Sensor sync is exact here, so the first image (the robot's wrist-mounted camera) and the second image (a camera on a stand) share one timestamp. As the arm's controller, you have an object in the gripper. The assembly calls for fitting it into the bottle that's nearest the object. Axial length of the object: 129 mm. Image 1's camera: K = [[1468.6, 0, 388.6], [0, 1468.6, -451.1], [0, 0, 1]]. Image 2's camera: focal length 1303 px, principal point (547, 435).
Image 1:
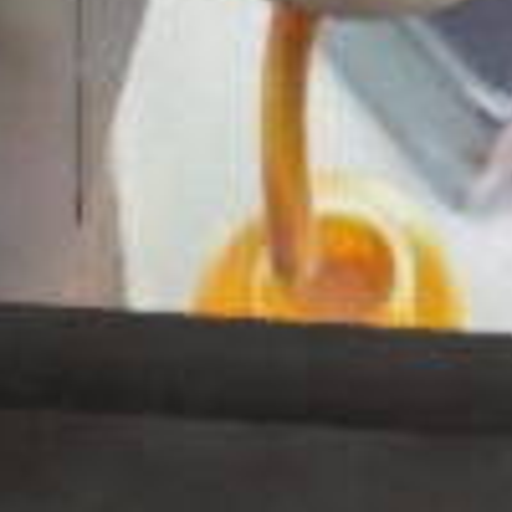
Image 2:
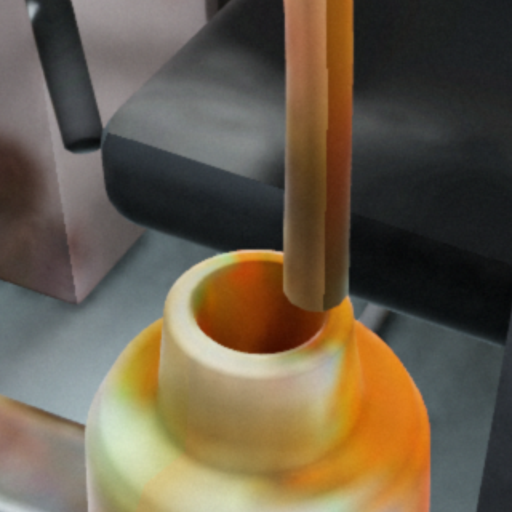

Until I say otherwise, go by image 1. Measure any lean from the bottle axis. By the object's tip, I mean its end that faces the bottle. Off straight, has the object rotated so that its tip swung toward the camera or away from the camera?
Toward the camera

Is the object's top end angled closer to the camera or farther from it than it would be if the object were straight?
It's angled farther from the camera.

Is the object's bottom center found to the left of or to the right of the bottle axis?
Left

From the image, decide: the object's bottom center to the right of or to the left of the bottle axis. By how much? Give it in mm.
Left, 6.2 mm
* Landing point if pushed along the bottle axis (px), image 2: (316, 326)

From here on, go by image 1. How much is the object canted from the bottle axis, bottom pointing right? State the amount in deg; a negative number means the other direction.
1.4
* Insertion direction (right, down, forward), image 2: [-0.15, 0.66, 0.73]
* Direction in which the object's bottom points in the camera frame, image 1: [-0.09, 0.77, 0.64]
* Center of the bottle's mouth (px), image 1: (339, 268)
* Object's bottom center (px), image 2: (316, 292)
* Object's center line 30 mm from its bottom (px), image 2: (299, 60)
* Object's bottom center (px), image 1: (293, 265)
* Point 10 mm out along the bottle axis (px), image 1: (345, 243)

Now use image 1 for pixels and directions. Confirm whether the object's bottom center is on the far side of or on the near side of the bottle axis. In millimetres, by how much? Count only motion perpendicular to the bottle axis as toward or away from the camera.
Near side, 2.4 mm
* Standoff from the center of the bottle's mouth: 5.0 mm
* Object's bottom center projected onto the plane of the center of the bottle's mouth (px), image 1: (291, 277)
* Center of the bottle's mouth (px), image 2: (260, 306)
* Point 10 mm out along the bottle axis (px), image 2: (259, 235)
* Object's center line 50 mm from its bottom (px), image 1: (316, 59)
